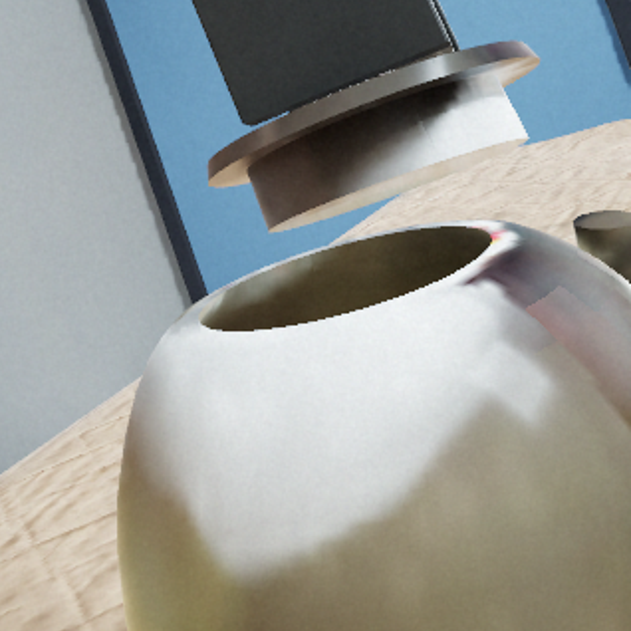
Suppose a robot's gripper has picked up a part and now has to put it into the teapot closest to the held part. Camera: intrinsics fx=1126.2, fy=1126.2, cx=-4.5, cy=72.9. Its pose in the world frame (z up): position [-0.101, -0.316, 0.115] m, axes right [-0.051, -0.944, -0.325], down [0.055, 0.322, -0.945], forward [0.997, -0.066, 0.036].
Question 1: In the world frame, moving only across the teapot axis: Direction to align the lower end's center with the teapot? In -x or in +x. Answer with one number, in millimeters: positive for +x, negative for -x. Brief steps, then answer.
Move right ≈ -10.6 mm, along [-0.32, -0.95, 0.00]
Move away from the camera ≈ -1.6 mm, along [0.95, -0.32, 0.00]
x: -10.6 × -0.32 + -1.6 × 0.95 = 1.9 mm
Answer: +1.9
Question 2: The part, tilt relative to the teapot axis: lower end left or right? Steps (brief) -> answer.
Lower end at [394, 187]
10 mm back along its center line: [364, 118]
If it were straight, that would be at [369, 116]
The difference has a component of 4.3 px left
At about 7.72 px/mm, that's 4.3 / 7.72 = 0.6 mm
Its rear end leans asin(0.6 / 10) = 3° that way, so its lower end points right
Answer: Right
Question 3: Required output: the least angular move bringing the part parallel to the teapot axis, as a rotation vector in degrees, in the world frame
[-1, -14, 0]
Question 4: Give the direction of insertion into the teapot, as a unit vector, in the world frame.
[0.00, 0.00, -1.00]
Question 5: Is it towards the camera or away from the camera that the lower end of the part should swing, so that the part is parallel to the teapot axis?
Away
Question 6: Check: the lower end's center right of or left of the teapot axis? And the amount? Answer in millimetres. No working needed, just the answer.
Right, 10.6 mm
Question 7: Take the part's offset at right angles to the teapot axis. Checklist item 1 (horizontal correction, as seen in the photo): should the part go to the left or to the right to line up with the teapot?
Left
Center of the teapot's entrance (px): [339, 276]
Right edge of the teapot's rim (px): [490, 233]
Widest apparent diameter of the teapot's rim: 304 px
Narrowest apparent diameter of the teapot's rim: 68 px
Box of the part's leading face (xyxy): [268, 137, 528, 232]
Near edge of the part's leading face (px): [394, 177]
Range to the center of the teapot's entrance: 16.1 cm
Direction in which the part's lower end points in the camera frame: [0.31, 0.91, -0.27]
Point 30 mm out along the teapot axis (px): [265, 65]
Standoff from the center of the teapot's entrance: 9.0 mm
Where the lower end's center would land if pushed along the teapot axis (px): [417, 251]
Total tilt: 14 degrees
